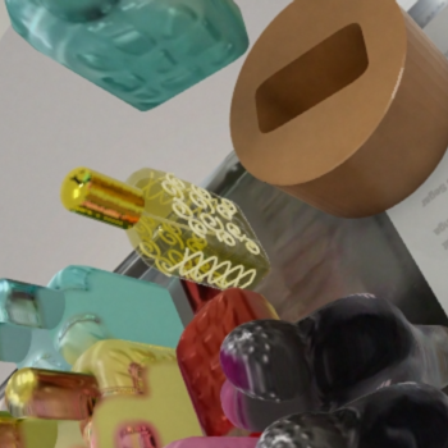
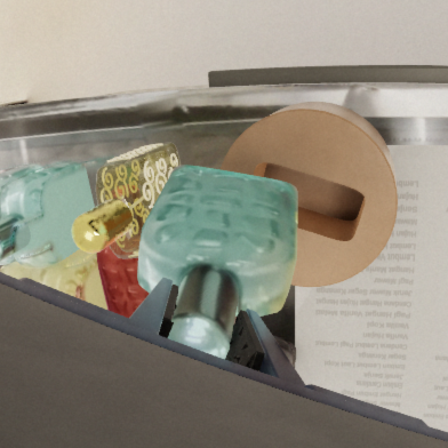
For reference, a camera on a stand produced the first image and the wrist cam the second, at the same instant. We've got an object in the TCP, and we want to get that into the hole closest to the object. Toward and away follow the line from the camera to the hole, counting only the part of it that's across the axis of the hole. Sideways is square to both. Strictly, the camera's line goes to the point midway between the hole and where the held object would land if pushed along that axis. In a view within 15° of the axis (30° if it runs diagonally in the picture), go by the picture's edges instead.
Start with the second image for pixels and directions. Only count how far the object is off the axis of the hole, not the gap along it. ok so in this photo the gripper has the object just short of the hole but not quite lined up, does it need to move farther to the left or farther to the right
farther to the right
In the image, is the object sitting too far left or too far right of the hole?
Left
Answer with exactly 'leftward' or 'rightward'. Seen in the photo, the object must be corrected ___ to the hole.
rightward
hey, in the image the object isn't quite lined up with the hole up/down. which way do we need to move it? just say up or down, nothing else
down
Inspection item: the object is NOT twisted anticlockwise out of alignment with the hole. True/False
False
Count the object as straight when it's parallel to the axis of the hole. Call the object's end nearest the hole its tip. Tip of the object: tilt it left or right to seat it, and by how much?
Right by 9°
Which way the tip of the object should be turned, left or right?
It should be turned to the right.
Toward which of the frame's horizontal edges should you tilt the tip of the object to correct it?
Toward the bottom edge
